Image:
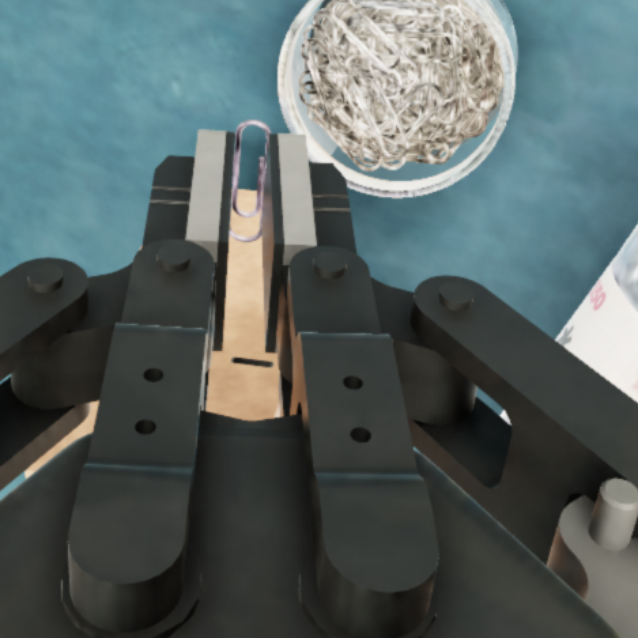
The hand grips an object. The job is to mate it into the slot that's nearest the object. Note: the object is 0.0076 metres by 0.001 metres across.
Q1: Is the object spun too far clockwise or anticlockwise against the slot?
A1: anticlockwise
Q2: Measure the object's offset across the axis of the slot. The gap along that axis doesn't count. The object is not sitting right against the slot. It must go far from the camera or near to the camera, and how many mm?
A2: Far from the camera, by 3.2 mm.
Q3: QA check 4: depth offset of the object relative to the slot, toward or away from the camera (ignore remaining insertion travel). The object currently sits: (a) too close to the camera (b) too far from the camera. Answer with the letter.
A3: a
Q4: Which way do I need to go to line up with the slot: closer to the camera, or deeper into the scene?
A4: Deeper into the scene.
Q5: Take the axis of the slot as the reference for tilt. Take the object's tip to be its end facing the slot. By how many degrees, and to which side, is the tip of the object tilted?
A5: 6° to the left
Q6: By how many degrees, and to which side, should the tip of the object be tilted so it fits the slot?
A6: 6° to the right
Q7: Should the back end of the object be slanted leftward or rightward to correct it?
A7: It should be slanted leftward.
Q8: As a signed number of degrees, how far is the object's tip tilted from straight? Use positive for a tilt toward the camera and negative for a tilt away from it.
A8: -5°
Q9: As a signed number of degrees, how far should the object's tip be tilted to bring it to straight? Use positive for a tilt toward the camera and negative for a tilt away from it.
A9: +5°
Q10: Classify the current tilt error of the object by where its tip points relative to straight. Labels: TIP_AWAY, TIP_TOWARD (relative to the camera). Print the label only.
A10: TIP_AWAY
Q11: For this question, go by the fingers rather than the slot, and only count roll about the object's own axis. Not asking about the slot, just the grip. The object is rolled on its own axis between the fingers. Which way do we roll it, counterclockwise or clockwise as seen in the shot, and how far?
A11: Counterclockwise, 8°
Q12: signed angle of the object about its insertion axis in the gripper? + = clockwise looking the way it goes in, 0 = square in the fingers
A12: +8°
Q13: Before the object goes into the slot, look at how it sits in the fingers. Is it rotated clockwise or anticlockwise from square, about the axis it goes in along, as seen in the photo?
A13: It's rotated clockwise from square.
